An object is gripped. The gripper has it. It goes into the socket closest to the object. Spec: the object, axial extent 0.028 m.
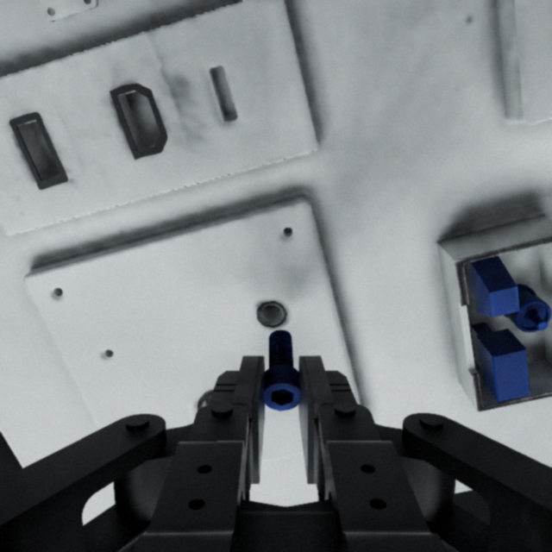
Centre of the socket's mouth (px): (271, 314)
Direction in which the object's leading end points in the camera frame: [-0.02, -0.56, 0.83]
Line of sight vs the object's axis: 41°

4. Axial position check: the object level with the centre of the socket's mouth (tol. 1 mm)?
No
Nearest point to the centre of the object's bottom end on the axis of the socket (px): (271, 333)
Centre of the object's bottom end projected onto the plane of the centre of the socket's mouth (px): (280, 318)

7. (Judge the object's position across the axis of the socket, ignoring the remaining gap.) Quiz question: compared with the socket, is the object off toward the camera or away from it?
Away from it

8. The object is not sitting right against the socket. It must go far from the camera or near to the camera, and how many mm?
Near to the camera, by 2 mm.

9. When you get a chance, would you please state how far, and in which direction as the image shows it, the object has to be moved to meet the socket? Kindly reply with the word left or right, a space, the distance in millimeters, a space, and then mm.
left 3 mm

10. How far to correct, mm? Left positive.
3 mm

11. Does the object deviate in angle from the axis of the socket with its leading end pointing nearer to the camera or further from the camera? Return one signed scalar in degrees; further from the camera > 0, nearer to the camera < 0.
-12

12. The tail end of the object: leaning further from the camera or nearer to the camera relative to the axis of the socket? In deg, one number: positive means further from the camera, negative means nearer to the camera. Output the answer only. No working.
+12
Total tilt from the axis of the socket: 12°
